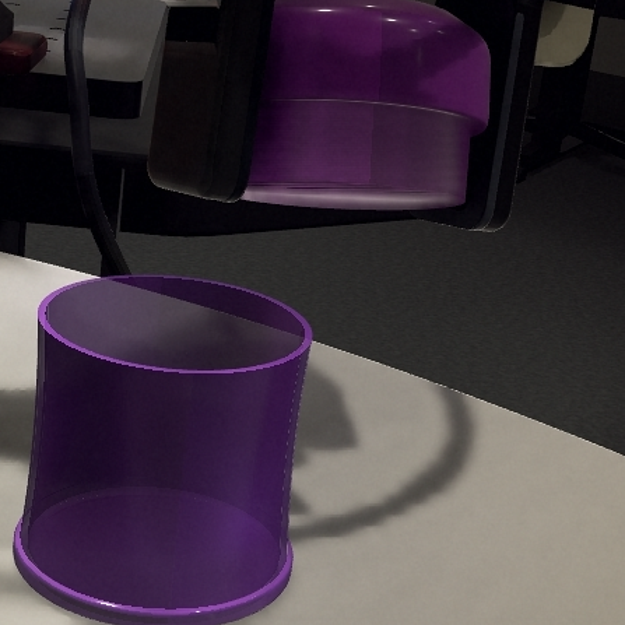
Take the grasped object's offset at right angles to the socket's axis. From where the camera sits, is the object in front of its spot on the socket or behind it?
behind

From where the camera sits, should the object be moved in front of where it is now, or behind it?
in front

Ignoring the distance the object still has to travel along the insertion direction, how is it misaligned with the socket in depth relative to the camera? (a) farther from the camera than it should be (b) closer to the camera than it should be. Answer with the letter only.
a

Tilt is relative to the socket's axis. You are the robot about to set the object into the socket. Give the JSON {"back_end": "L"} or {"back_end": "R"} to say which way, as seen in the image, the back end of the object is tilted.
{"back_end": "L"}

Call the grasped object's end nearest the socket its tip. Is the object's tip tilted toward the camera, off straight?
Yes.

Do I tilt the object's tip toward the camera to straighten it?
No.

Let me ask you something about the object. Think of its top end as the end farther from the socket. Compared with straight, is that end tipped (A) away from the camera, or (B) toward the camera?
A

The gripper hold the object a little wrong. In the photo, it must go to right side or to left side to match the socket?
Left side

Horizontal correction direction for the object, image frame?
left

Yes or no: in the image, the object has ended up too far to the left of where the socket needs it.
No
